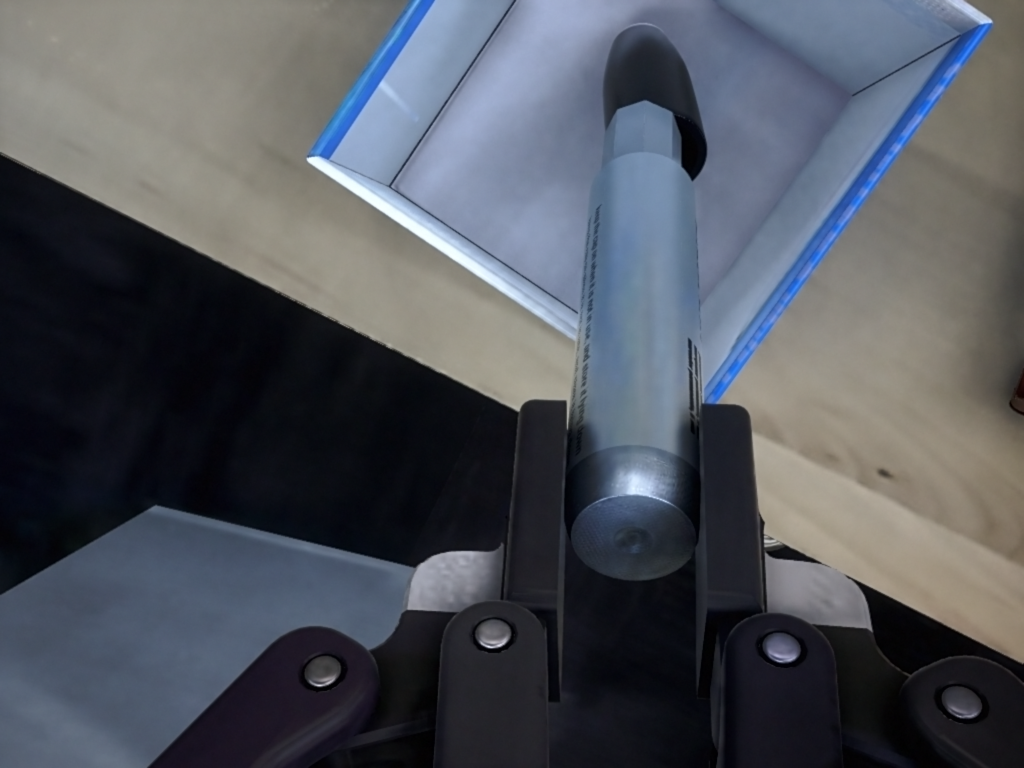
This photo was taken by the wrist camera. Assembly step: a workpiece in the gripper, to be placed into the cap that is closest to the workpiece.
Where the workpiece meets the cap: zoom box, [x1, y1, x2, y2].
[490, 0, 830, 340]
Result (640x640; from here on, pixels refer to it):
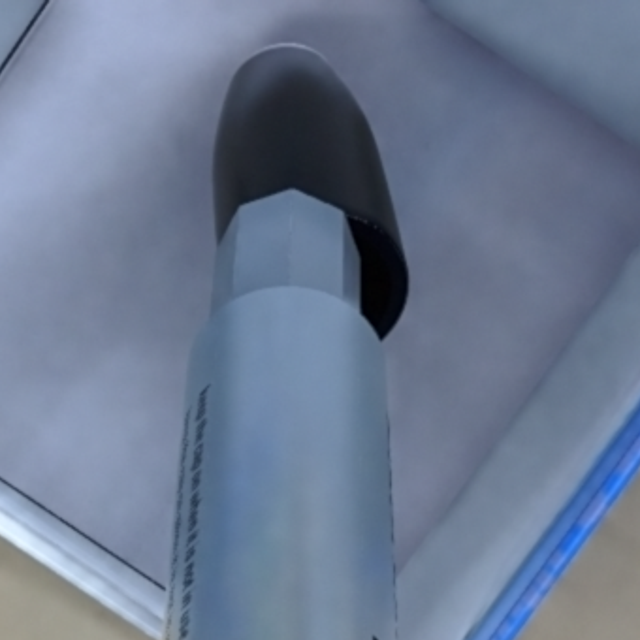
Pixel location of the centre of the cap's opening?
(315,293)
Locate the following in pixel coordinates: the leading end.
(287,254)
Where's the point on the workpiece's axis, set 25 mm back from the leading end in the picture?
(283,366)
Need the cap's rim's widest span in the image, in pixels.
153
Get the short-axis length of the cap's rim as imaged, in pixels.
127
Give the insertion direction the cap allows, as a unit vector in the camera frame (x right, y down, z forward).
[0.00, -0.69, 0.72]
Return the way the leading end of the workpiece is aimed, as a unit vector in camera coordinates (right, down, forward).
[0.10, -0.64, 0.76]
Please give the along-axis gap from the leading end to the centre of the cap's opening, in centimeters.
0.39
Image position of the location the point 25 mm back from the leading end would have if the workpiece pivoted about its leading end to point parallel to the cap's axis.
(306,381)
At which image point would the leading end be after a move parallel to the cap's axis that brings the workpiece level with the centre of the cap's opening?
(284,236)
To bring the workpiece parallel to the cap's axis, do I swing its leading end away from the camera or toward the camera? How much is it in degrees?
5 degrees toward
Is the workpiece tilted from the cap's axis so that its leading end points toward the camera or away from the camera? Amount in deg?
5 degrees away
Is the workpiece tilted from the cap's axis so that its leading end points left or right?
Right
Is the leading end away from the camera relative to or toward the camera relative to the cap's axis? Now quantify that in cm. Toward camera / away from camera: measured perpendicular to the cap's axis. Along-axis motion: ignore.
0.85 cm toward
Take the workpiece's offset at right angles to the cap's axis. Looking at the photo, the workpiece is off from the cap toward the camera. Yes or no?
Yes
